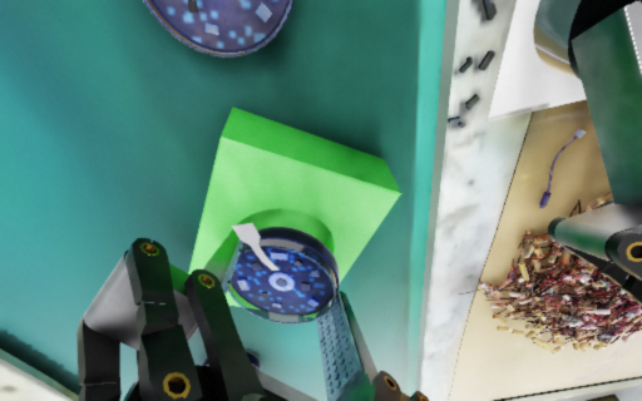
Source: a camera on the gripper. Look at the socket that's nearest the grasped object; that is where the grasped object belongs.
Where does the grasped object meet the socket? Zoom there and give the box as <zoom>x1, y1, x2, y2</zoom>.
<zoom>180, 140, 400, 360</zoom>
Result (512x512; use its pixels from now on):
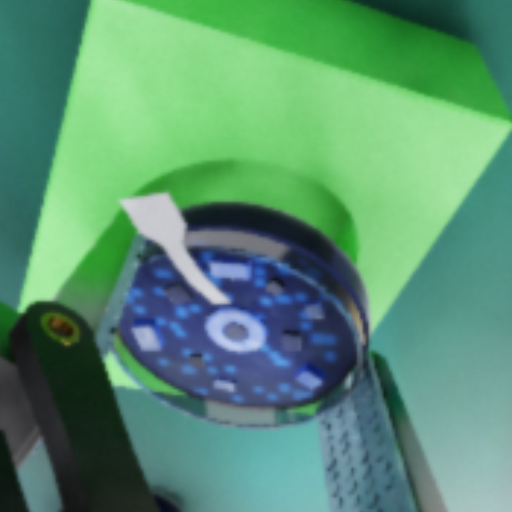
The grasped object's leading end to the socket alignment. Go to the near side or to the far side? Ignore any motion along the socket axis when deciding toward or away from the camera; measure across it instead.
near side
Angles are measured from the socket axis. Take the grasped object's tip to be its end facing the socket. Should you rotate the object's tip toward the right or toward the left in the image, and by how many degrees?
Toward the left, 12°
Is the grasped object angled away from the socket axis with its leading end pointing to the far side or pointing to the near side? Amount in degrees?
far side, 3 deg
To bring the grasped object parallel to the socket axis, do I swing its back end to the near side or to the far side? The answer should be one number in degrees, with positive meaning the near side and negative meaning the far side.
-3
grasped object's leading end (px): [249, 287]
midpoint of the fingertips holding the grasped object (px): [238, 310]
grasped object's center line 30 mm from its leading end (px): [221, 380]
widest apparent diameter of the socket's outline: 251 px
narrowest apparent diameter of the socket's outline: 175 px
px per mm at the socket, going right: 3.7
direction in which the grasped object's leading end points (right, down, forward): [0.12, -0.54, 0.83]
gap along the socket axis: 7.9 mm
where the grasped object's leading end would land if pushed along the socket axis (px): [249, 264]
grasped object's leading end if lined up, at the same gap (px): [234, 278]
